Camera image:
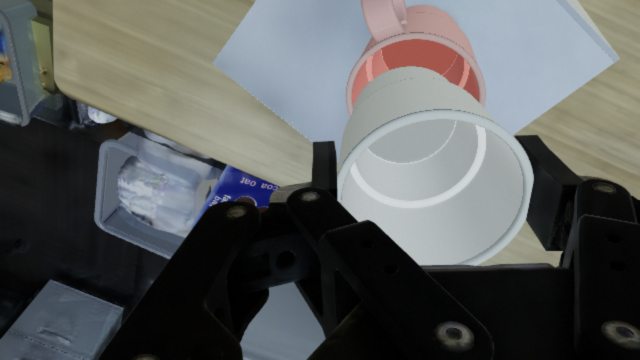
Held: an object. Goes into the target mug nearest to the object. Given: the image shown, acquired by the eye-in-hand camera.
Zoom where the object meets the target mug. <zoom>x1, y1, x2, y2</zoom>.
<zoom>270, 0, 580, 310</zoom>
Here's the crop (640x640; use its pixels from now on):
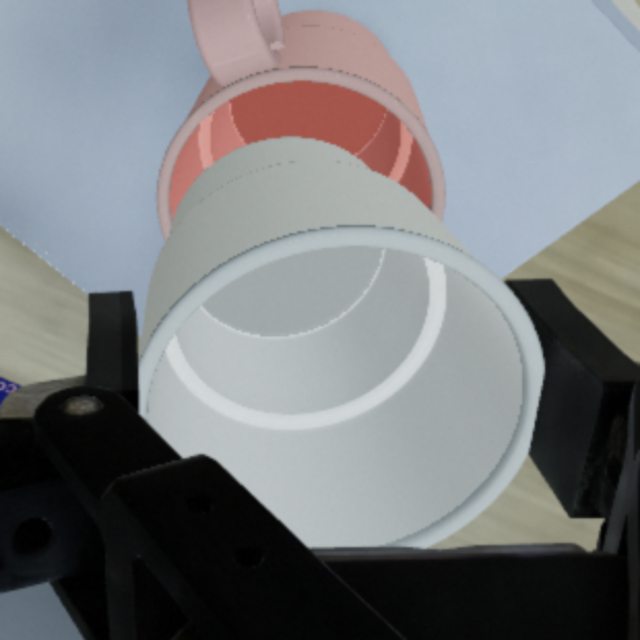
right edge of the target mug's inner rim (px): (431, 220)
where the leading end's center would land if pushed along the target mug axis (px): (284, 211)
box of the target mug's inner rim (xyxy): [167, 82, 431, 316]
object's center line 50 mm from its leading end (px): (317, 366)
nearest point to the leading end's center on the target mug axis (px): (292, 241)
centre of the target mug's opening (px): (296, 208)
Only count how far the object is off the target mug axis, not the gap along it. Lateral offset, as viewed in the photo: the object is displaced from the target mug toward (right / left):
Left
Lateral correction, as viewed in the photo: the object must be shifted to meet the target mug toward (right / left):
Right
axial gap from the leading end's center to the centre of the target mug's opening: 14.6 mm
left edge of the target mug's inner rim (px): (166, 198)
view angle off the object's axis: 25°
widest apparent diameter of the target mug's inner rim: 264 px
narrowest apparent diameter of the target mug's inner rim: 233 px
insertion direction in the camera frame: [0.20, -0.59, 0.78]
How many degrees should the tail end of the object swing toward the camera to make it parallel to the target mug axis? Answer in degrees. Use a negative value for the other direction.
-6
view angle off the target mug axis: 27°
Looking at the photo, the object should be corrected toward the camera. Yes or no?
Yes
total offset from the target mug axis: 2.7 mm
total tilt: 12°
